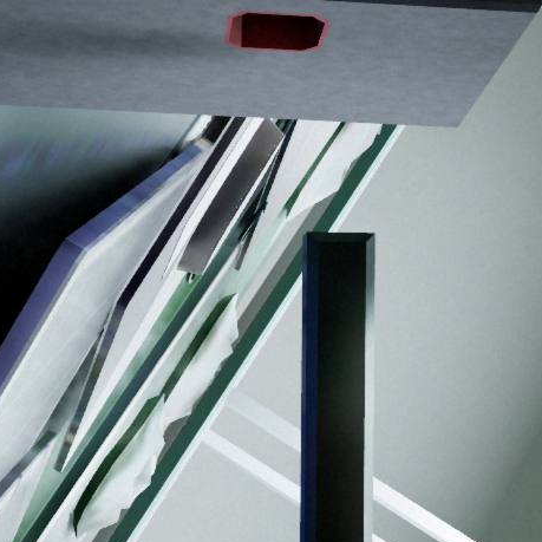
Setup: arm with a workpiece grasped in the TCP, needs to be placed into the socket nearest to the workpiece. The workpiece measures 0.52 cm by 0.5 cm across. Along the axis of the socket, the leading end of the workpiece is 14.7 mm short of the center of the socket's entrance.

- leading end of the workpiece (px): (338, 234)
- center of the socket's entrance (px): (276, 32)
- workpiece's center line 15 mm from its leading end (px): (336, 429)
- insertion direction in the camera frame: [0.01, -0.99, 0.15]
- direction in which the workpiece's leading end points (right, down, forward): [0.01, -1.00, 0.00]
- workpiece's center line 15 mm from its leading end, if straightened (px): (336, 428)
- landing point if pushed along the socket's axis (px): (340, 52)

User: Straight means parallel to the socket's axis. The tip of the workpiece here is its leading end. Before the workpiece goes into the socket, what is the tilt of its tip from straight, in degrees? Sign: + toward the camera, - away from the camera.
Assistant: +9°

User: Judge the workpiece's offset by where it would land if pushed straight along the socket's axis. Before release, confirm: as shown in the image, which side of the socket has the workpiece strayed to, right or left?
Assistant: Right

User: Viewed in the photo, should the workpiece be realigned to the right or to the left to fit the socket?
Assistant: Left

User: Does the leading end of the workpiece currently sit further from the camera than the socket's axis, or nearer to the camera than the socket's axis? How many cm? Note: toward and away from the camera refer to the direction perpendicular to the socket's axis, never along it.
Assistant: further, 0.40 cm

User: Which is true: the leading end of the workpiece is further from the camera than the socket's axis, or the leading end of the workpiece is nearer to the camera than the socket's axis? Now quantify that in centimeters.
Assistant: further, 0.40 cm

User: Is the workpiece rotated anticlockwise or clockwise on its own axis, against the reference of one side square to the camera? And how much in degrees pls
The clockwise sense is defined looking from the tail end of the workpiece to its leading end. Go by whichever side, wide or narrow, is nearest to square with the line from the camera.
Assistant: clockwise, 7°

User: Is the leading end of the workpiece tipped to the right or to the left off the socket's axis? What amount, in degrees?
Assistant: 0°

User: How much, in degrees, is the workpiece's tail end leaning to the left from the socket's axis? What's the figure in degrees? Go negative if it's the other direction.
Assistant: 0
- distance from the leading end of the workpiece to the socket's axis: 0.64 cm
